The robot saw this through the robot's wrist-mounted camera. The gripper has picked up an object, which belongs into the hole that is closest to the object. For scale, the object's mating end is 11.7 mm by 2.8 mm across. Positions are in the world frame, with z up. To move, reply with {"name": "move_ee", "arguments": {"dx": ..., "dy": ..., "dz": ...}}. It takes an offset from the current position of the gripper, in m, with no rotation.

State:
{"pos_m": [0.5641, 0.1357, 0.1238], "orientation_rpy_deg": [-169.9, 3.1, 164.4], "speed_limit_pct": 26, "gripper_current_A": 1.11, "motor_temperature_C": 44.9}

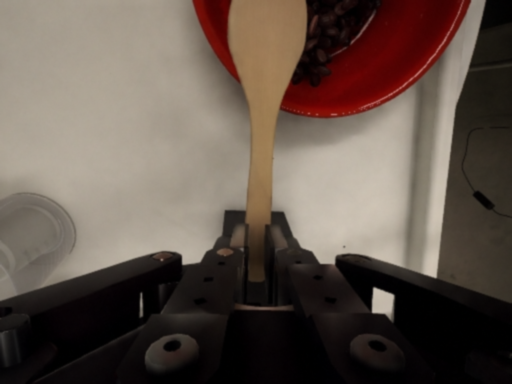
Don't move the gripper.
{"name": "move_ee", "arguments": {"dx": 0.0000, "dy": 0.0000, "dz": 0.0000}}
